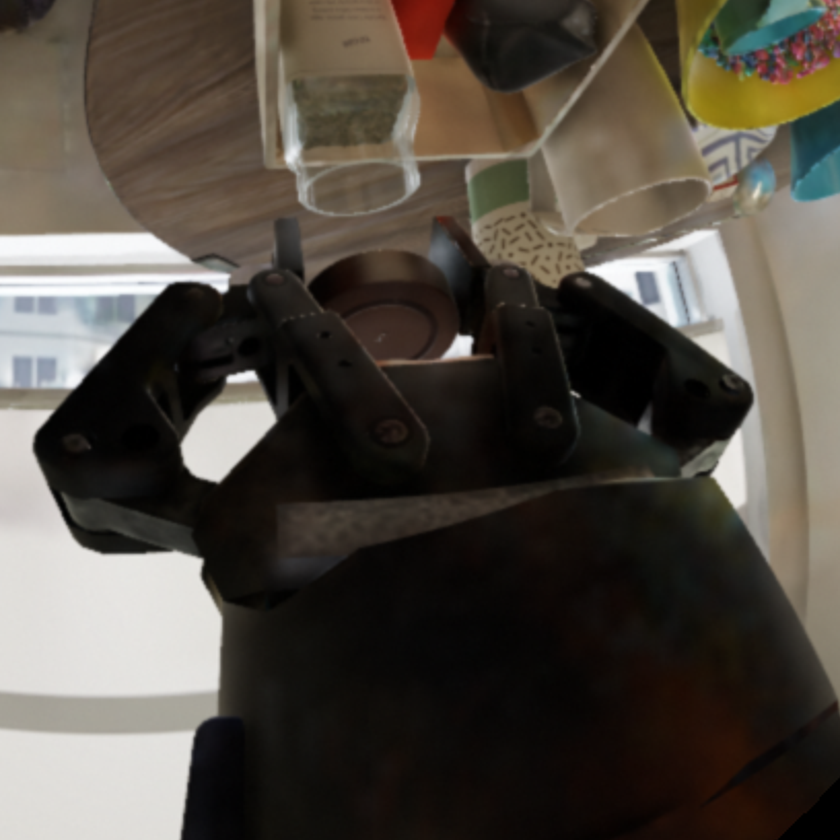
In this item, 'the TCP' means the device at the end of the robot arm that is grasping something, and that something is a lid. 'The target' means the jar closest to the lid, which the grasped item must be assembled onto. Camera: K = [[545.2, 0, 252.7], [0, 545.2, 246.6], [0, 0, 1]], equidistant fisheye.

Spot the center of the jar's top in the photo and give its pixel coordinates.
(359, 190)
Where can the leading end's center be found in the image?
(375, 306)
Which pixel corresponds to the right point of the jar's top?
(420, 180)
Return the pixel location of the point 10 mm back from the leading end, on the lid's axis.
(380, 333)
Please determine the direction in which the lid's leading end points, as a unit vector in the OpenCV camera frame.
[0.02, -0.65, 0.76]
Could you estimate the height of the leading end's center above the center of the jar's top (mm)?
37.4 mm
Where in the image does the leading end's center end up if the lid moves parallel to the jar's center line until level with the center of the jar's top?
(357, 190)
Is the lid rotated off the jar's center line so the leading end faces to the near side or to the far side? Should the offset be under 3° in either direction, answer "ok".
far side
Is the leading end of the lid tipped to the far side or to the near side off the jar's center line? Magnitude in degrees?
far side, 29°
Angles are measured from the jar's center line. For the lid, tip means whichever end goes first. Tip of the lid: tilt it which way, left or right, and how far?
2° to the right
